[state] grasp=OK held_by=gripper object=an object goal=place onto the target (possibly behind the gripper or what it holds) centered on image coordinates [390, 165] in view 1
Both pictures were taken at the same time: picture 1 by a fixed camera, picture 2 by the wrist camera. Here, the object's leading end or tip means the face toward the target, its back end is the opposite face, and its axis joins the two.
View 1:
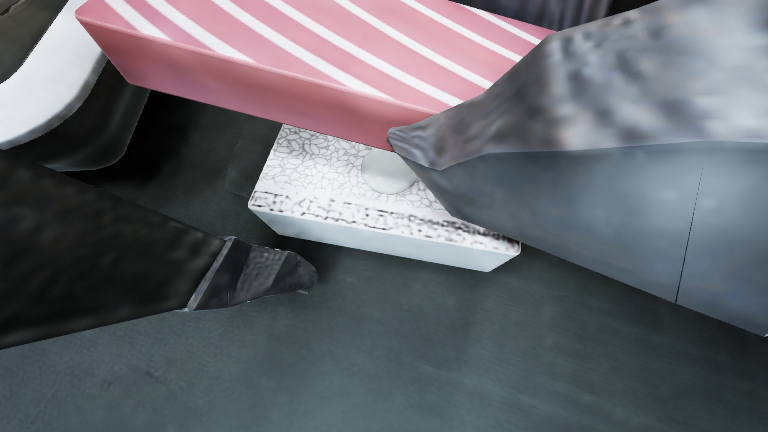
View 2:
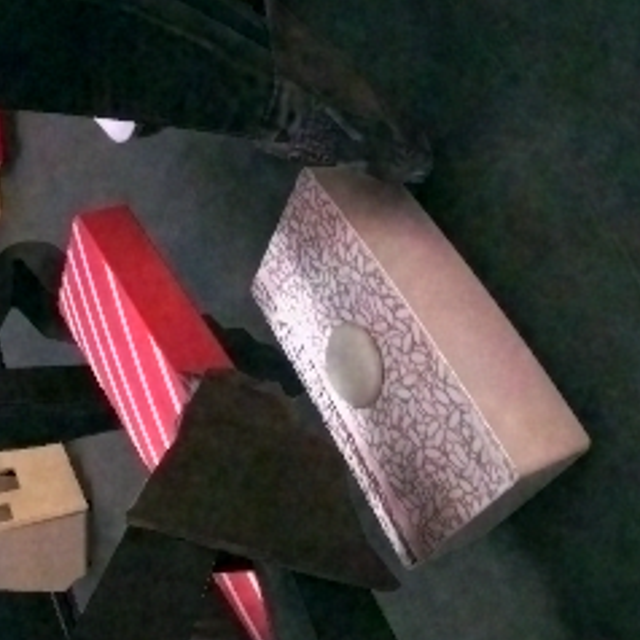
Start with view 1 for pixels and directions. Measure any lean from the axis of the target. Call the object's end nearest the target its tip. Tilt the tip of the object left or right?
Right
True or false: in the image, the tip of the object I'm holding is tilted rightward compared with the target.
False
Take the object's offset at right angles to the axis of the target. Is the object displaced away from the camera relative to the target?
No
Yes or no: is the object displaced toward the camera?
Yes
